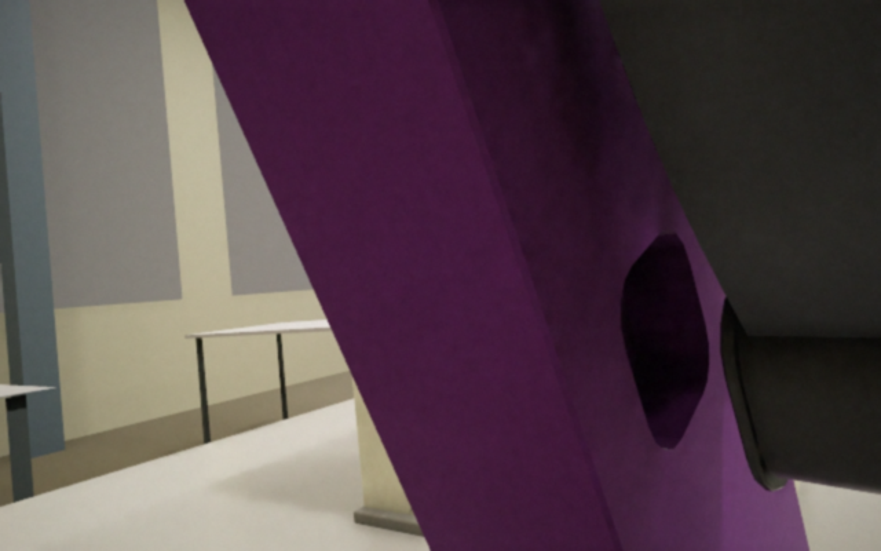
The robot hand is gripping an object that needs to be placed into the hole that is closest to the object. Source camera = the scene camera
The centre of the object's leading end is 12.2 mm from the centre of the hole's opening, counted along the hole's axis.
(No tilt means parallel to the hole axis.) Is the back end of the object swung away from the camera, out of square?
No
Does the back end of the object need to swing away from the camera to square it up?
Yes
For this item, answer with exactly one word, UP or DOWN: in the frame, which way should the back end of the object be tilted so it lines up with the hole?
UP
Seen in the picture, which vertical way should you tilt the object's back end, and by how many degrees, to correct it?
Up, 2°
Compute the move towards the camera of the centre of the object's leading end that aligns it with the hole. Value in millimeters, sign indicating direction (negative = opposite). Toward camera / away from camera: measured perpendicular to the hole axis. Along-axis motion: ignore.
-2.6
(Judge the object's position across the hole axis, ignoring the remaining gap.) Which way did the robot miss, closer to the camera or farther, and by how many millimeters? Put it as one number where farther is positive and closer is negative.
-2.6 mm
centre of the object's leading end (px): [760, 358]
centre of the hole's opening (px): [670, 335]
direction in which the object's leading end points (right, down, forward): [-0.69, 0.06, 0.72]
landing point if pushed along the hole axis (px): [664, 357]
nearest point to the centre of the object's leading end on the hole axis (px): [764, 334]
